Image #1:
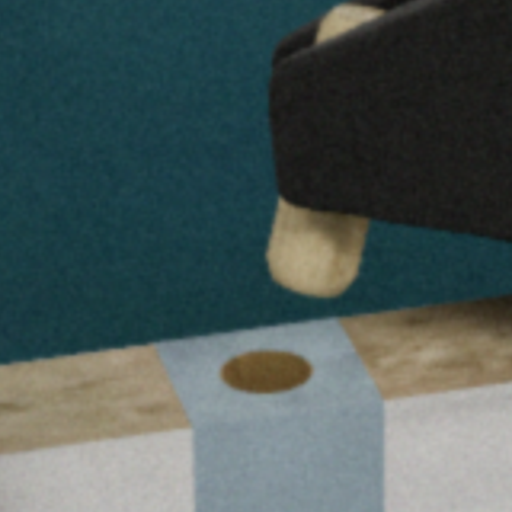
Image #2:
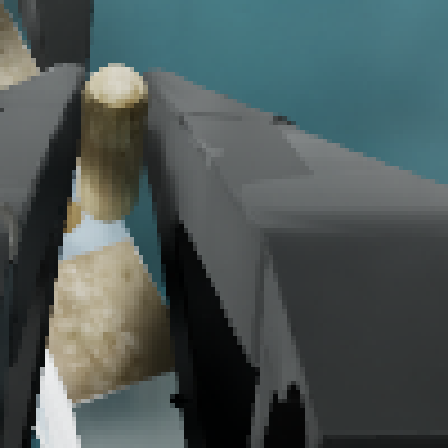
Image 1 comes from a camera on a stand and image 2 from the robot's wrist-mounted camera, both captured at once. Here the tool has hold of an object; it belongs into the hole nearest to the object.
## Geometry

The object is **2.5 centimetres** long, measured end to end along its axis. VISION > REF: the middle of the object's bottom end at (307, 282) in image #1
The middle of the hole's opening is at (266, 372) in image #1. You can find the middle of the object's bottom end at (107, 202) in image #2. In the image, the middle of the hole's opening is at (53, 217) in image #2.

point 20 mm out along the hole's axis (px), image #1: (255, 165)
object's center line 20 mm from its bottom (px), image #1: (357, 69)
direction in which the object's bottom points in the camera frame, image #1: [-0.20, 0.93, 0.30]
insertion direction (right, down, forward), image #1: [0.07, 0.90, 0.43]
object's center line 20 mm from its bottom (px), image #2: (114, 110)
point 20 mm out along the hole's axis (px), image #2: (31, 103)
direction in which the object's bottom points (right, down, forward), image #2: [0.02, 0.67, 0.74]
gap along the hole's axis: 4.7 mm
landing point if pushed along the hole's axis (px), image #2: (111, 227)
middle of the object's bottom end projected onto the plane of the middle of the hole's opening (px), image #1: (309, 330)

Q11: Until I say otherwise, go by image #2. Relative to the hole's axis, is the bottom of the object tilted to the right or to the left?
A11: left

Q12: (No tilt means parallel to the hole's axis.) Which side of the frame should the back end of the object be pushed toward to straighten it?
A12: Left

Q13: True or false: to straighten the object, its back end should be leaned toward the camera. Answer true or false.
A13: false

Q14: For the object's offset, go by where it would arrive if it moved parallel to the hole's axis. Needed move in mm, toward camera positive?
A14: -4.1 mm

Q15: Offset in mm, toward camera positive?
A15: 4.1 mm

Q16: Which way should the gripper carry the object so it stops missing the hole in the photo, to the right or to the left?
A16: It should carry it to the left.

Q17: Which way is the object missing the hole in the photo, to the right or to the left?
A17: It's missing it to the right.

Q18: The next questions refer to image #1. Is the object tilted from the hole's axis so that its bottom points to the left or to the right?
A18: left

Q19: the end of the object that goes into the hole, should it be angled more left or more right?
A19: right
